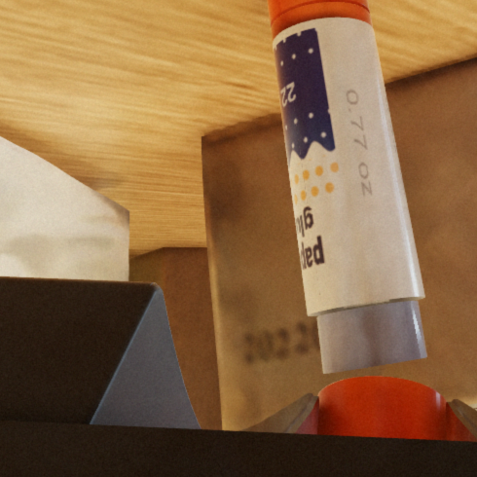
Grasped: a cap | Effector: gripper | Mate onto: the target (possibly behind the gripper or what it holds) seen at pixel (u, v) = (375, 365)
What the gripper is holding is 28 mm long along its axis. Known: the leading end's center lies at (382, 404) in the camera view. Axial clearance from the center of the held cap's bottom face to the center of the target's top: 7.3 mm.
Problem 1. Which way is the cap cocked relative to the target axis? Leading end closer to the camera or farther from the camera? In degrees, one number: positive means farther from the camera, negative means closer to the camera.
25
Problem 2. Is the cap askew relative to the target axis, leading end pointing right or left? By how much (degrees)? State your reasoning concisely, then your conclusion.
Leading end at (382, 404)
10 mm back along its center line: (380, 459)
If it were straight, that would be at (390, 461)
The difference has a component of 9.4 px left
At about 5.13 px/mm, that's 9.4 / 5.13 = 1.8 mm
Its back end leans asin(1.8 / 10) = 10° that way, so its leading end points right
=> right, 10 degrees
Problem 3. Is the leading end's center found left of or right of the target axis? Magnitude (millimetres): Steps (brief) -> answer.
Leading end at (382, 404), target at (375, 365)
Gap along the axis ≈ 7.3 mm
Pushed straight on, it lands at (376, 365)
Its miss has a component of 1.1 px right
Scale that way ≈ 4.83 px/mm
Offset = 1.1 / 4.83 = 0.2 mm
=> right, 0.2 mm
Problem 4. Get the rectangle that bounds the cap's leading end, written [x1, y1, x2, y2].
[316, 375, 448, 430]
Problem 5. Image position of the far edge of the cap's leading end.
(380, 430)
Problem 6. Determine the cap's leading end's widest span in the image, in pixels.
132 px
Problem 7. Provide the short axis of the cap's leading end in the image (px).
55 px
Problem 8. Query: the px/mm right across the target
4.8
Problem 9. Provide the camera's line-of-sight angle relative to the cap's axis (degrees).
68 degrees
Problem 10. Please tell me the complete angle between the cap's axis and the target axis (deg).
27 degrees
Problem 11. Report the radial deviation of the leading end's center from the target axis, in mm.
0.3 mm
